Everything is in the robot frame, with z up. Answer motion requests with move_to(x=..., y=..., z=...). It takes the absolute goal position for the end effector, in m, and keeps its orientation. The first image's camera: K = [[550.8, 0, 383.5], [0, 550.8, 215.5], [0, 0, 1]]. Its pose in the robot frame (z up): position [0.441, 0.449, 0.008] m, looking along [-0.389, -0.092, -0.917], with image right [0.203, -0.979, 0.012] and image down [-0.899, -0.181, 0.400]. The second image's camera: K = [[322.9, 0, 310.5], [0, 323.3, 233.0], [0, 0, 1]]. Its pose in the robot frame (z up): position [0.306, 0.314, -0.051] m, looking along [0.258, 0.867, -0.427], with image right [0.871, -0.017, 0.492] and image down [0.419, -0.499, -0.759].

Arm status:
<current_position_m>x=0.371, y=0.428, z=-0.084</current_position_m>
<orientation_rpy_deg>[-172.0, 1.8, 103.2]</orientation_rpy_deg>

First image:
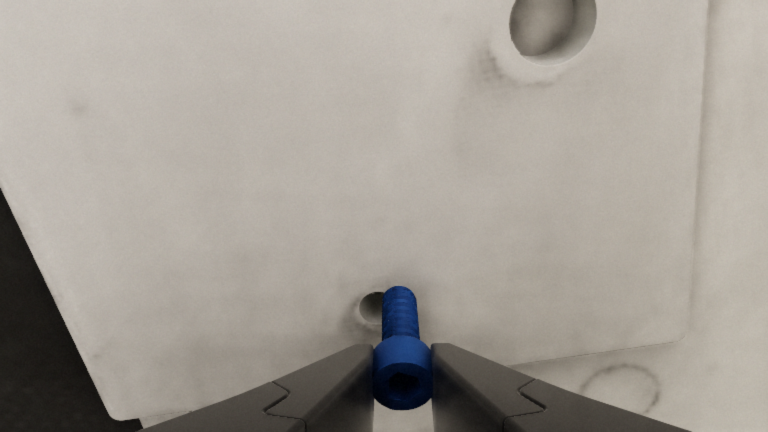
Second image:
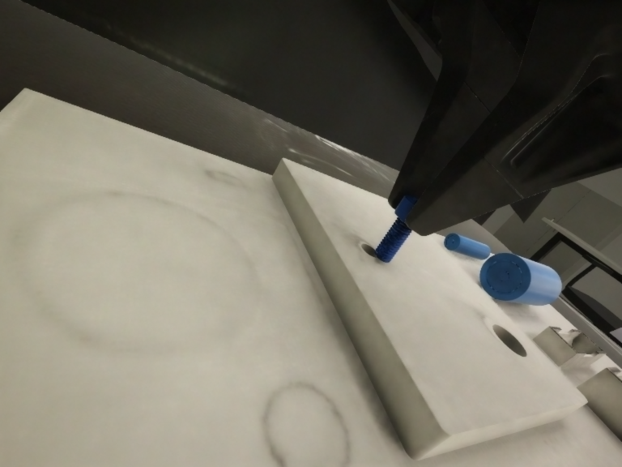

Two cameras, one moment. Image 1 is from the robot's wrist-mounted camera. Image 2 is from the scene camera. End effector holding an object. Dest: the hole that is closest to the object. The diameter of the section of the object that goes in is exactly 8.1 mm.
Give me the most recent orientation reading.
[-172.0, 1.8, 103.2]

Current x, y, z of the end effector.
x=0.371, y=0.428, z=-0.084

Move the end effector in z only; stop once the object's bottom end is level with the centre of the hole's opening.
move_to(x=0.371, y=0.428, z=-0.085)
